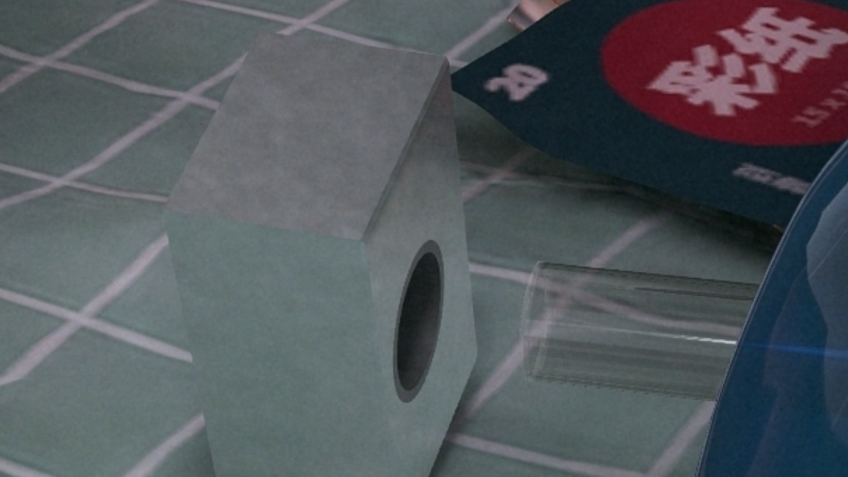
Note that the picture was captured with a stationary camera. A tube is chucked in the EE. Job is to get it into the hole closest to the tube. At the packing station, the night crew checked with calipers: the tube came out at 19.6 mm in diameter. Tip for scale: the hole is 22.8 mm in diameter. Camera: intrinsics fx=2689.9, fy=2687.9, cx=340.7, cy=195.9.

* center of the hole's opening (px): x=419, y=321
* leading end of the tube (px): x=532, y=320
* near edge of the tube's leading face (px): x=520, y=318
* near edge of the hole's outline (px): x=400, y=318
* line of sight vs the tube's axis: 79 degrees
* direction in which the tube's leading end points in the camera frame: [-0.96, -0.09, 0.27]
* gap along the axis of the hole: 18 mm
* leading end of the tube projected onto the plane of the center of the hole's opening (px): x=422, y=302
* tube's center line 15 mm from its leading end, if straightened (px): x=623, y=335
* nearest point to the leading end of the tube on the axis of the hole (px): x=529, y=339

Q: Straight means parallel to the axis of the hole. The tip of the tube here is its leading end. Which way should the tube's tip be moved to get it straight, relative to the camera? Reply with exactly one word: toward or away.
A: away

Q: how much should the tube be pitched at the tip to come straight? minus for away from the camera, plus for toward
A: -2°

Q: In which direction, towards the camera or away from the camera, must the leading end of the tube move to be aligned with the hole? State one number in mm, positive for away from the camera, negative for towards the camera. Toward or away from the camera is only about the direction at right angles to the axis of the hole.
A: 0
